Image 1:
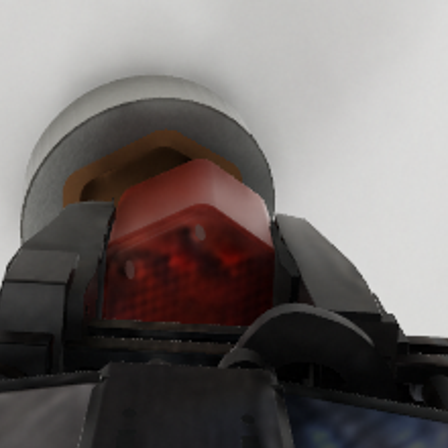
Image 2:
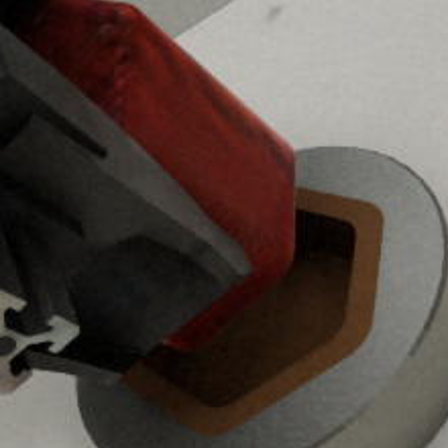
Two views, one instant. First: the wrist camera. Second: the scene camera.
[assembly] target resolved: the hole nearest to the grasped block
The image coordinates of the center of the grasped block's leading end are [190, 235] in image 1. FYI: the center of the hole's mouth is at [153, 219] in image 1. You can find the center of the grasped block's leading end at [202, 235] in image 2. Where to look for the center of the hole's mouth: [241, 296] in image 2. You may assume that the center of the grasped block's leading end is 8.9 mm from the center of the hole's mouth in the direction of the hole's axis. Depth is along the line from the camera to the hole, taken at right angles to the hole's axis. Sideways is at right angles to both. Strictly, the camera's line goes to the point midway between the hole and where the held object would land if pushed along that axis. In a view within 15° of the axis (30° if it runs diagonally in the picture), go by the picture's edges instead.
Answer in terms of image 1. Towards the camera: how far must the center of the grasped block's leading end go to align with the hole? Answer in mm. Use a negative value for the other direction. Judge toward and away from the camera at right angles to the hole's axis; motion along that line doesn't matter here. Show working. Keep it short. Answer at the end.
Image 1: leading end at [190, 235], hole at [153, 219]
Image 2: leading end at [202, 235], hole at [241, 296]
Let g be the gap along the axis, d the offset away from image 1's camera, and s the offset to the right in image 1
s ≈ 8.6 mm
In image 1 it looks 6.9 mm out along the axis: 0.55 g + 0.83 d - 0.03 s = 6.9
In image 2 it looks 12.6 mm out along the axis: 0.76 g + 0.11 d + 0.64 s = 12.6
Solving: g = 8.9 mm, d = 2.7 mm
Answer: +2.7

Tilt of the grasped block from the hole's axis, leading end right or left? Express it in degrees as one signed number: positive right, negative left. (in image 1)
+8

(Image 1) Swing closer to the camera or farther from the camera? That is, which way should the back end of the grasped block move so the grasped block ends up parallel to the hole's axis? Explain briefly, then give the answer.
If it were straight, the grasped block would be seen about 35° from end-on
It's seen about 20° from end-on
Its back end leans 35 - 20 = 15° closer to the camera, so its leading end points farther from the camera
Answer: Farther

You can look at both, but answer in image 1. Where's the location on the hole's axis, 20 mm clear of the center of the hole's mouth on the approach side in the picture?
[164, 264]

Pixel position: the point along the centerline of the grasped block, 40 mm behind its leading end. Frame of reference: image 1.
[190, 306]

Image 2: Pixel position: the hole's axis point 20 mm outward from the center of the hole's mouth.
[181, 220]

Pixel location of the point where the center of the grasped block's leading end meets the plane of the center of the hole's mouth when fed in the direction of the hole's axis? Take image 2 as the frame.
[227, 267]

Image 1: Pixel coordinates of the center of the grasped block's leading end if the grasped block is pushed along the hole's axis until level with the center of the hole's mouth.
[184, 217]
